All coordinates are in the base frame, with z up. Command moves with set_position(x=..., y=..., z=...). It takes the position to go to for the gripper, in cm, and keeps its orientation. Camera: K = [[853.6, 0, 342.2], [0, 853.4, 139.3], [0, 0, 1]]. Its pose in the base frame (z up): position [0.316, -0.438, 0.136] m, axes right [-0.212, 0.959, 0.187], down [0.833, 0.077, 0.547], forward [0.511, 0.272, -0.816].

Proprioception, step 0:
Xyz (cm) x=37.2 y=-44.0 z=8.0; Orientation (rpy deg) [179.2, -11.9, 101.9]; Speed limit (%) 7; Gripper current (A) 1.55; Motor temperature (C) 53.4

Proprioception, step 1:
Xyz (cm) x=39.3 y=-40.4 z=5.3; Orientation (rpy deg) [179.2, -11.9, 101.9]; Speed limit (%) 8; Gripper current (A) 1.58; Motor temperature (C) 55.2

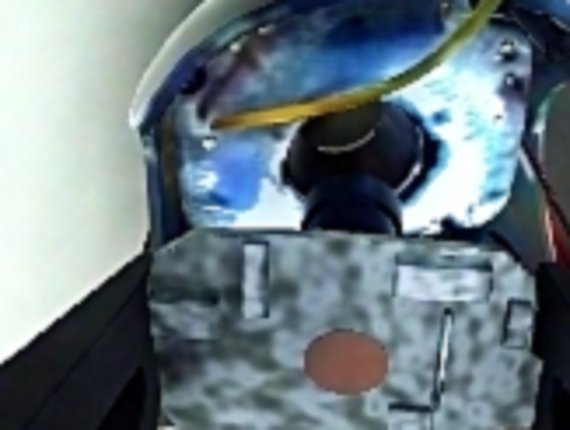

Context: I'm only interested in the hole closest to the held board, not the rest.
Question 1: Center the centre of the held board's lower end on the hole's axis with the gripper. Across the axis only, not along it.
set_position(x=38.9, y=-40.2, z=5.3)
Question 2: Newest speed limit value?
8%
